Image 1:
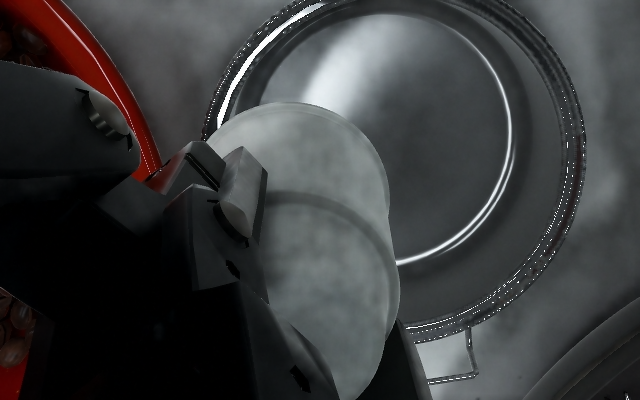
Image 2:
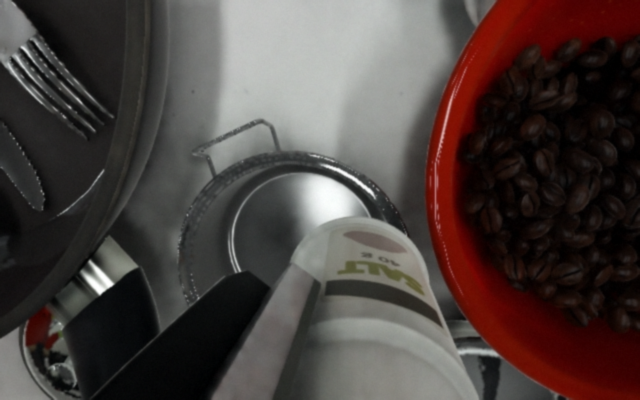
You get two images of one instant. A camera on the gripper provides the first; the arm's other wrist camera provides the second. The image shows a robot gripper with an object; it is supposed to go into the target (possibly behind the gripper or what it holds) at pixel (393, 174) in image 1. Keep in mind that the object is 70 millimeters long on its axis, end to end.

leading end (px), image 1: (288, 200)
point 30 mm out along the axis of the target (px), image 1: (409, 212)
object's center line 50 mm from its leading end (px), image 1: (287, 295)
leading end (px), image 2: (355, 283)
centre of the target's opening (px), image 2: (291, 272)
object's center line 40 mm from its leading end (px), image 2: (358, 374)
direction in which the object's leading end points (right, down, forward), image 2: [0.11, -0.17, 0.98]
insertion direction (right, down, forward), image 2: [0.09, -0.18, 0.98]
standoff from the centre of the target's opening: 20.3 mm
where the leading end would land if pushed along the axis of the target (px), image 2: (354, 259)
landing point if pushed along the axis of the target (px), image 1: (290, 175)
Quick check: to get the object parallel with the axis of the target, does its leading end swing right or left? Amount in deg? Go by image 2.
left, 1°
